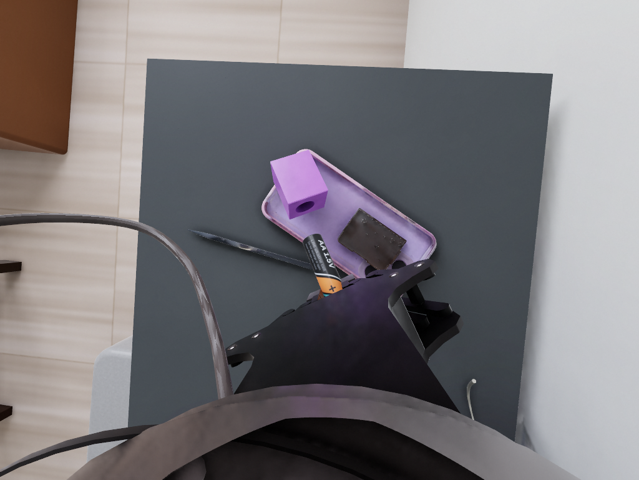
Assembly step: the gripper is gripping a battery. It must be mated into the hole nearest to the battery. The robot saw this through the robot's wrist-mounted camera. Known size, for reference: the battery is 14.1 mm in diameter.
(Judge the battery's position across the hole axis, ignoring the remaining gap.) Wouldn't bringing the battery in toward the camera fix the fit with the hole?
No

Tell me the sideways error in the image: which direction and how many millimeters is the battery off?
Left, 4.8 mm

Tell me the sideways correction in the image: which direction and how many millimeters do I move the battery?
Right, 4.8 mm

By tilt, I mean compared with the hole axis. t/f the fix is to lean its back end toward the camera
false
